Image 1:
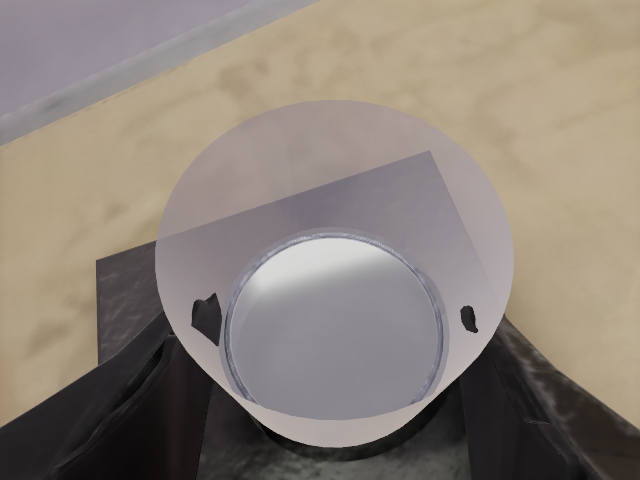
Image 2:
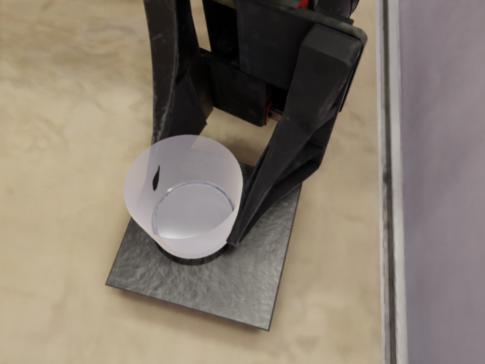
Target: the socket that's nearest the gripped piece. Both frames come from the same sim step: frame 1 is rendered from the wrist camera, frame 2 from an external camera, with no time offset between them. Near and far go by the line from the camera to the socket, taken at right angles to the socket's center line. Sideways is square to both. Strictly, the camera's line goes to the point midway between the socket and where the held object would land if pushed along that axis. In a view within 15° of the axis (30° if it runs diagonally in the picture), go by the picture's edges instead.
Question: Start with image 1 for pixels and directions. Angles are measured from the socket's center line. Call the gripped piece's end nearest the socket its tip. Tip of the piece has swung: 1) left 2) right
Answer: 1
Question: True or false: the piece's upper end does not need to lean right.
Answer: true
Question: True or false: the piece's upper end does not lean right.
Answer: false
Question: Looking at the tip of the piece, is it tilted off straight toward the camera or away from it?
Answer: Away
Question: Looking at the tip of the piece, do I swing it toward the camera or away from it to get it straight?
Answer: Toward
